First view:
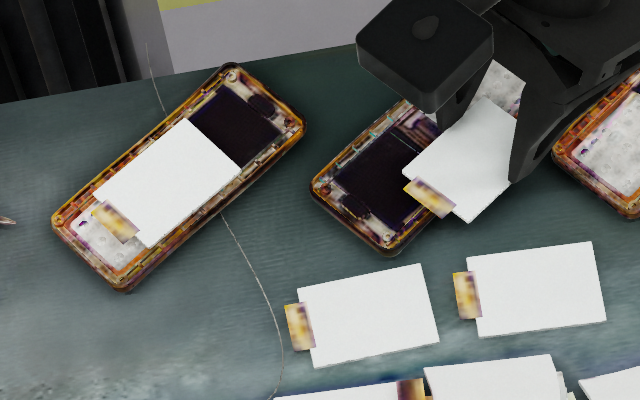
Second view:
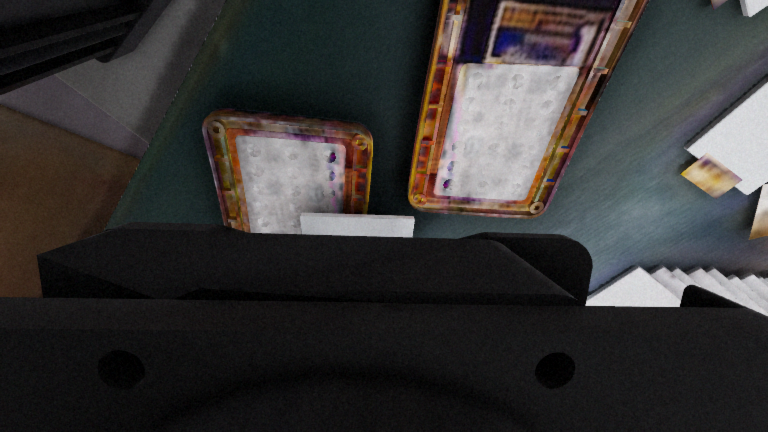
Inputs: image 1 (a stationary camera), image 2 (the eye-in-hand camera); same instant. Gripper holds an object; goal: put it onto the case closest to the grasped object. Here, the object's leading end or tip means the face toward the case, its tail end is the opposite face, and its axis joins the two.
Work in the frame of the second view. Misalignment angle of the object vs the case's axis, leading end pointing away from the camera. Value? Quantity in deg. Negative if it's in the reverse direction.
5
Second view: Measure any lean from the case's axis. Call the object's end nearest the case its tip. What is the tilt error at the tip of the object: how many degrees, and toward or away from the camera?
5° away from the camera
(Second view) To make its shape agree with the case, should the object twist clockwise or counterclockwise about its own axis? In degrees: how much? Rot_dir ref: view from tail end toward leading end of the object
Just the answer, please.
clockwise, 2°
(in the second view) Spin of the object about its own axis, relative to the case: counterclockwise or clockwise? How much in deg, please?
counterclockwise, 2°
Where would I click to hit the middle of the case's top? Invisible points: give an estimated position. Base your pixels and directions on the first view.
(436, 137)
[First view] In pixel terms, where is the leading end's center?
(476, 160)
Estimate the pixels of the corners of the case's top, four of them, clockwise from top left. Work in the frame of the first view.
(301, 186), (482, 23), (569, 89), (387, 258)
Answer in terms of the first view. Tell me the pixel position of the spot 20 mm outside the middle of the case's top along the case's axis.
(434, 114)
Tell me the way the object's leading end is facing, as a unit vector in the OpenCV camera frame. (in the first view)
[0.01, 0.55, 0.84]
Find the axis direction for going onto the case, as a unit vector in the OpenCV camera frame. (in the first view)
[0.07, 0.50, 0.86]
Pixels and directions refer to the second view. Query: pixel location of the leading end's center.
(356, 273)
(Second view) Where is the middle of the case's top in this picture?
(296, 259)
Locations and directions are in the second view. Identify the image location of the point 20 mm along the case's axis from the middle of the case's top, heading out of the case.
(287, 297)
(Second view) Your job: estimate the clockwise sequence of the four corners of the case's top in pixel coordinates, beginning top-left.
(192, 110), (375, 125), (356, 344), (248, 341)
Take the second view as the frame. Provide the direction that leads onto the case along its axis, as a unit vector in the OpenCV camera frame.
[-0.03, -0.61, 0.79]
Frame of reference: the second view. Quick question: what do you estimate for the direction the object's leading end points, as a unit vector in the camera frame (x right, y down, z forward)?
[-0.04, -0.55, 0.84]
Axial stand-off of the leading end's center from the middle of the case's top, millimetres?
6.7 mm
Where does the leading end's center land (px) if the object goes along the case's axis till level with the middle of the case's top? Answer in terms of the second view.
(356, 261)
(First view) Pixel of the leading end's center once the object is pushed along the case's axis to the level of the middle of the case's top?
(476, 167)
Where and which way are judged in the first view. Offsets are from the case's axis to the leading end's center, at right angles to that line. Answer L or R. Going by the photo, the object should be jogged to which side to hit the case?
L
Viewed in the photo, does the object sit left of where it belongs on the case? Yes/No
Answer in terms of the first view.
No
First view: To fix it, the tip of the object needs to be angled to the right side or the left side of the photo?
It needs to be angled to the right side.
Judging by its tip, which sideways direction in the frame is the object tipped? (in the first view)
Left
